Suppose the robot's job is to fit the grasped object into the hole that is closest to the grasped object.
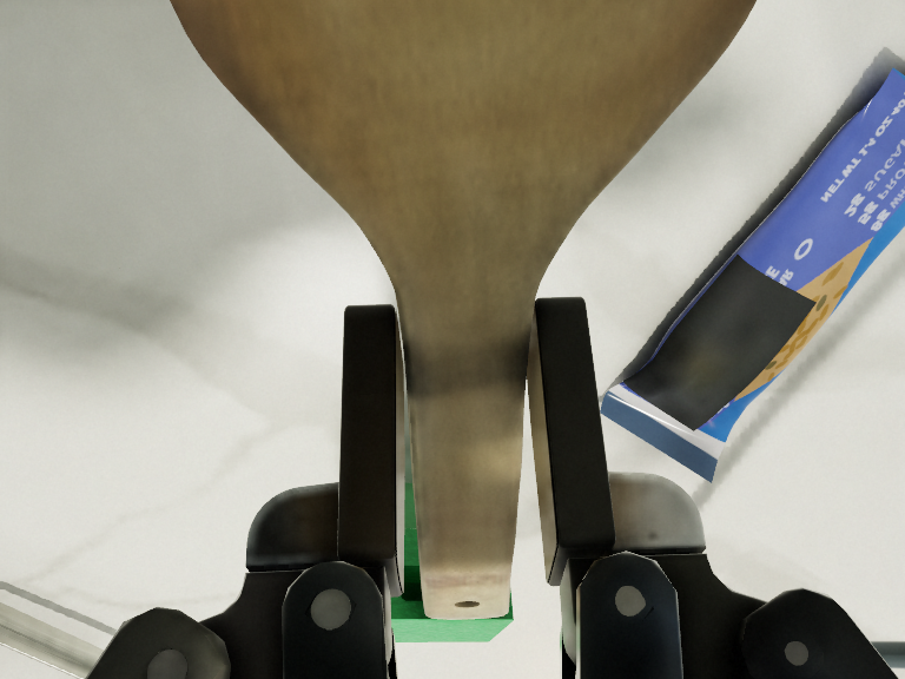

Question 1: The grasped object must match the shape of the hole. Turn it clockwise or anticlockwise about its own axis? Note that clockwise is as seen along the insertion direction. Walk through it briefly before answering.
Across its leading end, its midline runs from (438, 607) to (497, 605)
Matched to the hole, that would run from (438, 607) to (497, 604)
So it's rolled about 2° clockwise
Answer: Anticlockwise
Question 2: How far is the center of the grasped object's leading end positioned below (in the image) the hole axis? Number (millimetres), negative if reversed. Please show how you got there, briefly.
Leading end at (467, 606), hole at (443, 583)
Gap along the axis ≈ 1.1 mm
Pushed straight in, it lands at (466, 607)
Its miss has a component of 21.9 px toward the bottom of the picture
Scale that way ≈ 3.26 px/mm
Offset = 21.9 / 3.26 = 6.7 mm
Answer: 6.7
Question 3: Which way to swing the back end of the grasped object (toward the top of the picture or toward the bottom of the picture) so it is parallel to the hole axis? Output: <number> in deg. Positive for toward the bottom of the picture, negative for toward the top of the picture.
-1
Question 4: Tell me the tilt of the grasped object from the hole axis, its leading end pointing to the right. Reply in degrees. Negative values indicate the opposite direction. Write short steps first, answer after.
Leading end at (467, 606)
50 mm back along its center line: (467, 556)
If it were straight, that would be at (517, 553)
The difference has a component of 48.6 px to the left
At about 3.73 px/mm, that's 48.6 / 3.73 = 13.0 mm
Its back end leans asin(13.0 / 50) = 15° that way, so its leading end points to the right
Answer: 15
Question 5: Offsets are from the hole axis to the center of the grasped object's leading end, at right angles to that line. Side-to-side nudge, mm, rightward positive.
-7.3 mm
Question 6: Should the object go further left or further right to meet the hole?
left
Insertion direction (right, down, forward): [-0.25, 0.51, 0.82]
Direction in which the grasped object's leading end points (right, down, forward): [0.02, 0.51, 0.86]
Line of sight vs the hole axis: 22 deg
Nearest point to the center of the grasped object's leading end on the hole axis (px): (444, 582)
